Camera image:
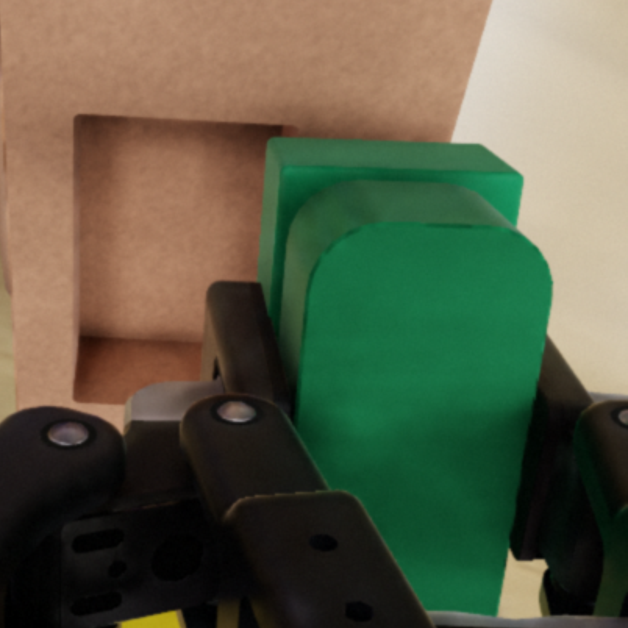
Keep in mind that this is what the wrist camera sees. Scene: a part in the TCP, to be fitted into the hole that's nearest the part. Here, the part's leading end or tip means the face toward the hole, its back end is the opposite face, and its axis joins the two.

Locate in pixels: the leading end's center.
(354, 345)
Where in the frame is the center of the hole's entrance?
(172, 281)
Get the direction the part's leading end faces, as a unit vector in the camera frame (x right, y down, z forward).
[0.02, -0.36, 0.93]
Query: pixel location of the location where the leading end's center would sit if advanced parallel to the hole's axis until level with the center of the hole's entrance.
(343, 263)
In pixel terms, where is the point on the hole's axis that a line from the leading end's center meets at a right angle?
(170, 362)
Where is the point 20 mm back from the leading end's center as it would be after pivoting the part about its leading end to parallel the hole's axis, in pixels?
(367, 449)
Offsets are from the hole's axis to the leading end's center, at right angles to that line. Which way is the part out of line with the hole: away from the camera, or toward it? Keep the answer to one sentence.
It is out of line toward the camera.
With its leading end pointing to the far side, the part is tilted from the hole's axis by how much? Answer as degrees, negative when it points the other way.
24.9
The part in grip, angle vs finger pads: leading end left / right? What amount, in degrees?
0.1° right
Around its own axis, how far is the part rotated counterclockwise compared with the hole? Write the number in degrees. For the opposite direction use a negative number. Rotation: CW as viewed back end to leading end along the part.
1.2
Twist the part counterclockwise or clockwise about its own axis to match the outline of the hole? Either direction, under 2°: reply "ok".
ok
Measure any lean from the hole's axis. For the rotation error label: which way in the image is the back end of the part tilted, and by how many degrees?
Right, 3.9°
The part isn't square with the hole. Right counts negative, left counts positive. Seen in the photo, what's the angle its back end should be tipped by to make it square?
3.9°
